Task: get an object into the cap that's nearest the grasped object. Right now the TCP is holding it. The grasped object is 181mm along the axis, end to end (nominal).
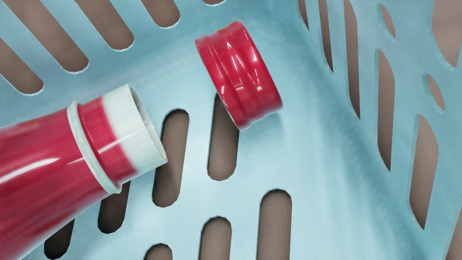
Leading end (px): [148, 122]
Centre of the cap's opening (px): [217, 86]
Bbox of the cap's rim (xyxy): [196, 45, 237, 127]
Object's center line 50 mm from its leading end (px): [8, 189]
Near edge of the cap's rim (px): [215, 87]
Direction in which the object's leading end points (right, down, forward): [0.90, -0.43, 0.02]
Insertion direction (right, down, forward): [0.89, -0.45, -0.06]
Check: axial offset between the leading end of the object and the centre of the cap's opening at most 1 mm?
No
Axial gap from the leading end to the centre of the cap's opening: 25.5 mm
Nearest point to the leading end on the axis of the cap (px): [146, 122]
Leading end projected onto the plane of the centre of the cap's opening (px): [217, 87]
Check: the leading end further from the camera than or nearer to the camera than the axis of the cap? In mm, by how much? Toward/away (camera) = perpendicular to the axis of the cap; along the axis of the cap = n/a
Hard to tell from this view: somewhere between 22.0 mm nearer and 7.0 mm further. A closer look or another angle would help.
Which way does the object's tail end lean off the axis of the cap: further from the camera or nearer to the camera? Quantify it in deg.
Nearer, 4.5°
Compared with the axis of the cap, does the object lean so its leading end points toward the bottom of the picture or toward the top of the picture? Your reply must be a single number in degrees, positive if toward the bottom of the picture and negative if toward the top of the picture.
1.2
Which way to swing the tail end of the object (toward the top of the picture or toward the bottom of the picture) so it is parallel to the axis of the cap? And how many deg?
Down, 1.2°
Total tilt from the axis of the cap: 4.7°
